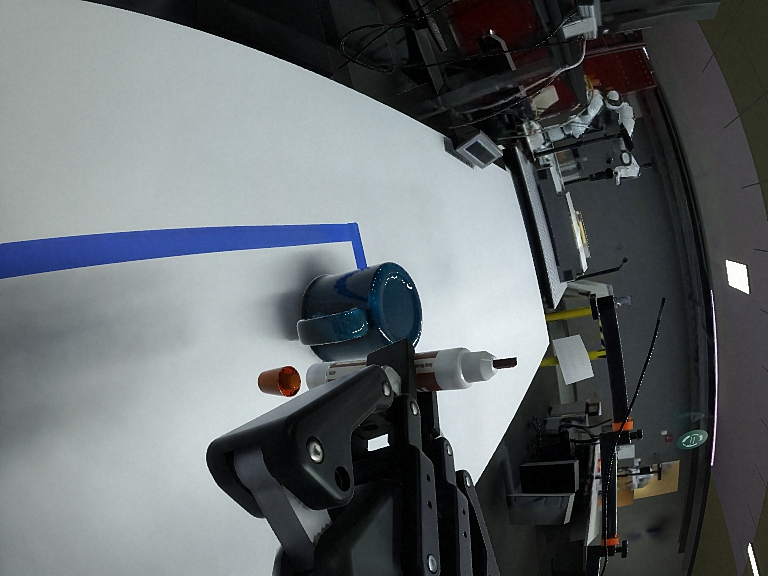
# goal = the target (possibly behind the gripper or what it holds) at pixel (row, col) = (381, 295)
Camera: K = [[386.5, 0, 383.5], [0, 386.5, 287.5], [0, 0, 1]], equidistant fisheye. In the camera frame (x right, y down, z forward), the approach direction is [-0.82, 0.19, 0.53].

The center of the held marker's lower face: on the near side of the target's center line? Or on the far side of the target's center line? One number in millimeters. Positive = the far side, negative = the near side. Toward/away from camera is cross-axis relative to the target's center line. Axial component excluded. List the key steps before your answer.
Leading end at x=317, y=379, target at x=295, y=381
Gap along the axis ≈ 18.7 mm
Pushed straight on, it lands at x=295, y=380
Its miss has a component of 0.5 px to the near side
Scale that way ≈ 1.24 px/mm
Offset = 0.5 / 1.24 = 0.4 mm
Final answer: -0.4
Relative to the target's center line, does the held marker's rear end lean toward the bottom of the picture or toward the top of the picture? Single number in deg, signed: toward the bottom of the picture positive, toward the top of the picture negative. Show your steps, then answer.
Leading end at x=317, y=379
50 mm back along its center line: x=388, y=374
If it were straight, that would be at x=393, y=373
The difference has a component of 0.4 px toward the bottom of the picture
At about 2.1 px/mm, that's 0.4 / 2.1 = 0.2 mm
Its rear end leans asin(0.2 / 50) = 0° that way
Final answer: 0
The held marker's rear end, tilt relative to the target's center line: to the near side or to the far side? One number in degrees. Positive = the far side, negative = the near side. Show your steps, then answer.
Leading end at x=317, y=379
50 mm back along its center line: x=388, y=374
If it were straight, that would be at x=393, y=373
The difference has a component of 5.3 px to the near side
At about 1.16 px/mm, that's 5.3 / 1.16 = 4.6 mm
Its rear end leans asin(4.6 / 50) = 5° that way, so its leading end points to the far side
Final answer: -5
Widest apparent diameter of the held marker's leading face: 32 px
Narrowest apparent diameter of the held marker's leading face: 24 px
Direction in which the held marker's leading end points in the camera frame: [-0.77, 0.20, 0.61]
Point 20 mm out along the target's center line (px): x=320, y=380
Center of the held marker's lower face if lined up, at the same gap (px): x=318, y=380
